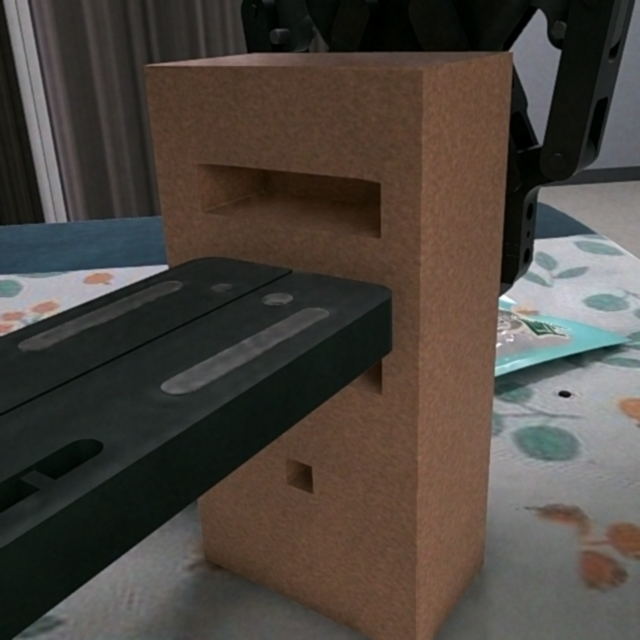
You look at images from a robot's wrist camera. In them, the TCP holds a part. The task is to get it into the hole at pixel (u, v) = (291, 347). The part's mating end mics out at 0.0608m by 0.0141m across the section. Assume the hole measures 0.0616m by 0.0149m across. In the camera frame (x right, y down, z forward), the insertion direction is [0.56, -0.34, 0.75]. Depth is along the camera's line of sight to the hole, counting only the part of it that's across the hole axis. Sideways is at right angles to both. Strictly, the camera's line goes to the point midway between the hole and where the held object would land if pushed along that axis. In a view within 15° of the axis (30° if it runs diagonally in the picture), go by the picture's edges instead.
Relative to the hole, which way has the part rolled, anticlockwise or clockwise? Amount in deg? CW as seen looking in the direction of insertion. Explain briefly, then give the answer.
Across its leading end, its midline runs from (295, 269) to (299, 320)
Matched to the hole, that would run from (296, 269) to (298, 320)
So it's rolled about 1° anticlockwise
So: 1° anticlockwise
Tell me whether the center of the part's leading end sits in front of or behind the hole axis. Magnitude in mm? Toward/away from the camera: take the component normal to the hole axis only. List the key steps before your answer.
Leading end at (297, 295), hole at (291, 347)
Gap along the axis ≈ 17.2 mm
Pushed straight in, it lands at (335, 275)
Its miss has a component of 74.1 px toward the viewer
Scale that way ≈ 2.65 px/mm
Offset = 74.1 / 2.65 = 28.0 mm
So: 28.0 mm in front
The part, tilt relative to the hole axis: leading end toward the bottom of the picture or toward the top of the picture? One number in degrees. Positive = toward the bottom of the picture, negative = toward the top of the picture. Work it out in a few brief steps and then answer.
Leading end at (297, 295)
50 mm back along its center line: (151, 373)
If it were straight, that would be at (151, 373)
The difference has a component of 0.2 px toward the bottom of the picture
At about 4.97 px/mm, that's 0.2 / 4.97 = 0.0 mm
Its rear end leans asin(0.0 / 50) = 0° that way
So: 0
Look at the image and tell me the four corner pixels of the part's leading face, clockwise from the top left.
(213, 255), (393, 286), (393, 340), (218, 302)
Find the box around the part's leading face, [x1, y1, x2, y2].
[213, 255, 393, 340]
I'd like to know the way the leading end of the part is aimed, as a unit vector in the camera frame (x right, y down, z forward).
[0.57, -0.34, 0.75]
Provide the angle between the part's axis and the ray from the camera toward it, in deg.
42
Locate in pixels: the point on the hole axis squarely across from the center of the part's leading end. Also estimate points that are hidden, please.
(254, 370)
